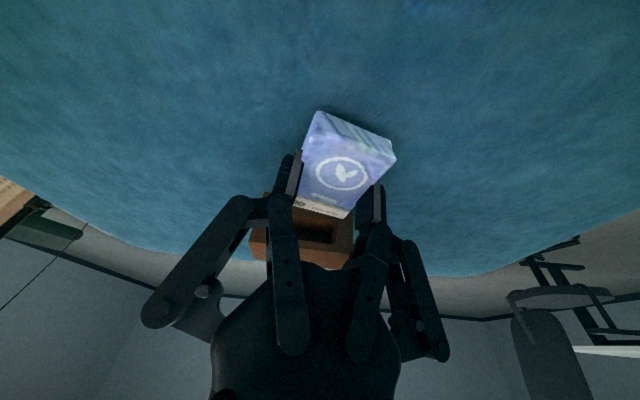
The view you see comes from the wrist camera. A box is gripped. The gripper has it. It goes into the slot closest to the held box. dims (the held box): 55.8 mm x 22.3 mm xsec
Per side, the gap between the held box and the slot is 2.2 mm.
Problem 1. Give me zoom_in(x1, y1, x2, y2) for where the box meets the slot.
zoom_in(230, 60, 440, 270)
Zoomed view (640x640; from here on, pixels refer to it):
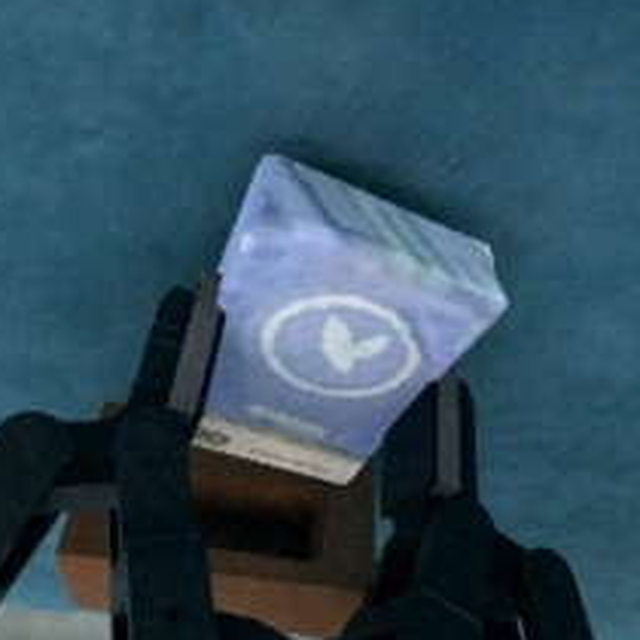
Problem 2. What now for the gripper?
Swing the box's back end 12° left, pivoting on its leading end. Move the box 4 mm left and 8 mm to the near side. Then guide it straight in.
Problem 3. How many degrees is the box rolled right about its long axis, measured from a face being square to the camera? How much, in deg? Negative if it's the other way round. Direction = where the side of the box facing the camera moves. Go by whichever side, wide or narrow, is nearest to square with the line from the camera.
19
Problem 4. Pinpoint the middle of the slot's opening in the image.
[235, 513]
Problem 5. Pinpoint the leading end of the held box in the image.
[261, 434]
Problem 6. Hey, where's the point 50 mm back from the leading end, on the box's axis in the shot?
[332, 316]
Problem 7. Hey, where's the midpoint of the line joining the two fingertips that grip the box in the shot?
[317, 348]
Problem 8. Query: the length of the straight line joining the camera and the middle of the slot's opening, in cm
19.6 cm
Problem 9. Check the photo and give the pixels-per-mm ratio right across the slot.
3.1
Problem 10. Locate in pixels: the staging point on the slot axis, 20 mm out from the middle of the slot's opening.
[240, 482]
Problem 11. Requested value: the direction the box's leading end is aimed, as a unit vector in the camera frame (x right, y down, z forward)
[-0.34, 0.54, 0.77]
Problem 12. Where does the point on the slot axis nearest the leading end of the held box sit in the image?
[244, 455]
